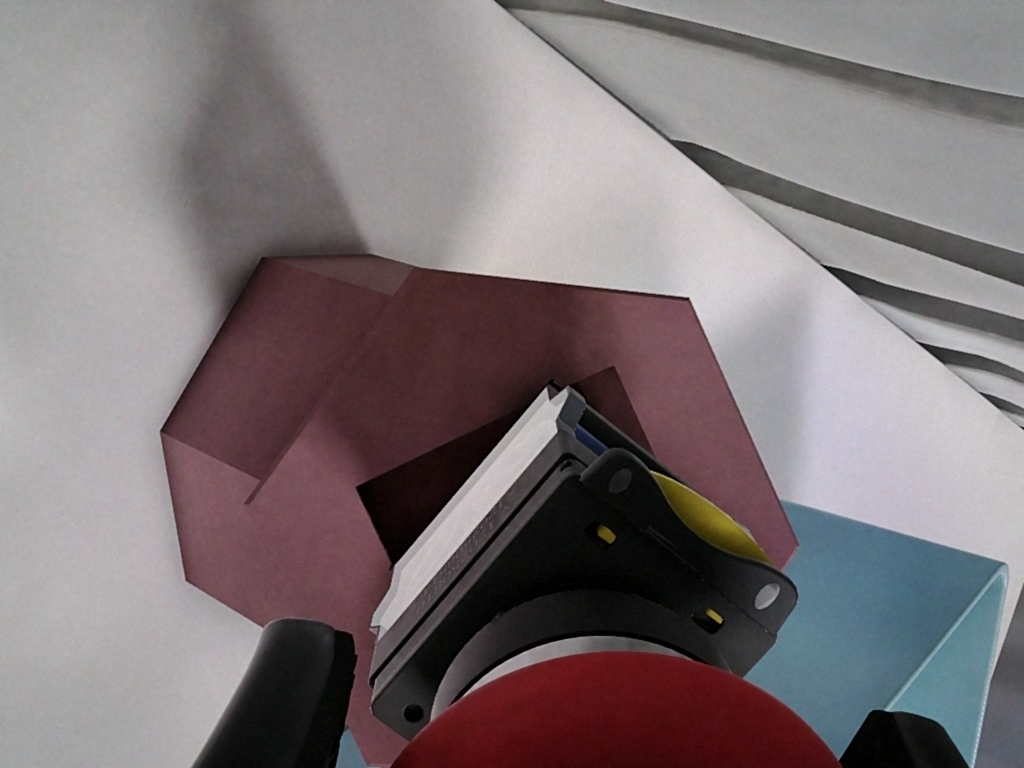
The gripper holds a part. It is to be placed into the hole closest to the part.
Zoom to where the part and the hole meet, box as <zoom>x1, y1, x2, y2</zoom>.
<zoom>290, 168, 890, 768</zoom>
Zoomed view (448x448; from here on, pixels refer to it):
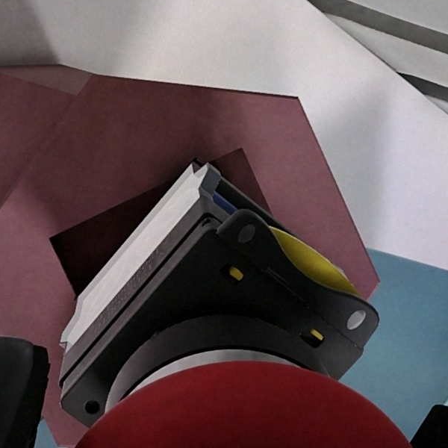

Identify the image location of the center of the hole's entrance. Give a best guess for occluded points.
(181, 267)

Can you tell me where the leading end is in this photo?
(196, 276)

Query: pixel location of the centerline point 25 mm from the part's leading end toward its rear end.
(205, 336)

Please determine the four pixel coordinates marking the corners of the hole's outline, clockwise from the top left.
(48, 237), (241, 146), (309, 296), (119, 391)

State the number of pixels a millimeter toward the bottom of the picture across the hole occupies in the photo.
5.2

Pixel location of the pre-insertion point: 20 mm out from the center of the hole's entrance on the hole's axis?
(202, 279)

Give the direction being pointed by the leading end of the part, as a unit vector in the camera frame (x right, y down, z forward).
[-0.02, -0.23, 0.97]

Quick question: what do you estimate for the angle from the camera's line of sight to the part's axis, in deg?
21

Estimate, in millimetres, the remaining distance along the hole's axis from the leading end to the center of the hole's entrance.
Unclear when looking along the axis: roughly 0 to 17 mm. A look from the side would settle it.

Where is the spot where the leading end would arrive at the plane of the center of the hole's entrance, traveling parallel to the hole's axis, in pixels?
(184, 269)

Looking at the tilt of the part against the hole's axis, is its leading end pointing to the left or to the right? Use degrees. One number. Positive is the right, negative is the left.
8

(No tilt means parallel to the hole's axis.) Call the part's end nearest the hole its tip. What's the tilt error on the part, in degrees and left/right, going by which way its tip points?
8° right

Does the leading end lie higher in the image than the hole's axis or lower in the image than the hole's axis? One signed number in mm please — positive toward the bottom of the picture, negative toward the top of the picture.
0.4

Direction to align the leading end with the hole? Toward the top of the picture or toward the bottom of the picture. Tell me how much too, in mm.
0.4 mm up

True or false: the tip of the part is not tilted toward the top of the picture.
False

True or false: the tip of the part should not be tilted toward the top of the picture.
True

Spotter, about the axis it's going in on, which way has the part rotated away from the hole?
Counterclockwise

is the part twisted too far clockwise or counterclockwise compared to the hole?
counterclockwise
